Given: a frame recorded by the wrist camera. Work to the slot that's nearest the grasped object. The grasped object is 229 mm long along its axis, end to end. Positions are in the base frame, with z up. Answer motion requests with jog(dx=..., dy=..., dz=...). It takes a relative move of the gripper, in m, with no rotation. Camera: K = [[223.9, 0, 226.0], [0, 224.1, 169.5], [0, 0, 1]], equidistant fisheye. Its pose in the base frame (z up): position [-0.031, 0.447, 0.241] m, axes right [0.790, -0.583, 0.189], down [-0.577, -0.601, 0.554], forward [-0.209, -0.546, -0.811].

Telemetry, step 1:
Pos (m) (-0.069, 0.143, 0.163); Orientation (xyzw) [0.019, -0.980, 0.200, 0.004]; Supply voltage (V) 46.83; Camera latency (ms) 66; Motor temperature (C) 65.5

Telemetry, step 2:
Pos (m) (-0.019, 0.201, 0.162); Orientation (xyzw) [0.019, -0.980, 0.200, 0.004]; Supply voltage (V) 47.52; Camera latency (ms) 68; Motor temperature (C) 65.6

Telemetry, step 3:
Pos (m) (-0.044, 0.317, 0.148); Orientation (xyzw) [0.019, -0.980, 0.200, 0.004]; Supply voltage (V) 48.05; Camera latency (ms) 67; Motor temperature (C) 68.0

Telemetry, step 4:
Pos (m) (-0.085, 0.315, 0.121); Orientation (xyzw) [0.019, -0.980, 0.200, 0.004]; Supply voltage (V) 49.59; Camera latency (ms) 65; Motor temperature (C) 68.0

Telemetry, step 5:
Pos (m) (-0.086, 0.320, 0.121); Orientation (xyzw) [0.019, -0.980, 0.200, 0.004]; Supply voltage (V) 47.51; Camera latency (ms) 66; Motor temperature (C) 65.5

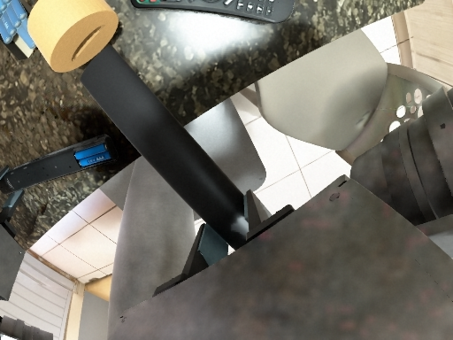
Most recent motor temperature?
65.5 C
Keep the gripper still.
jog(dx=0.000, dy=0.000, dz=0.000)
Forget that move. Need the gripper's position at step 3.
(-0.044, 0.317, 0.148)
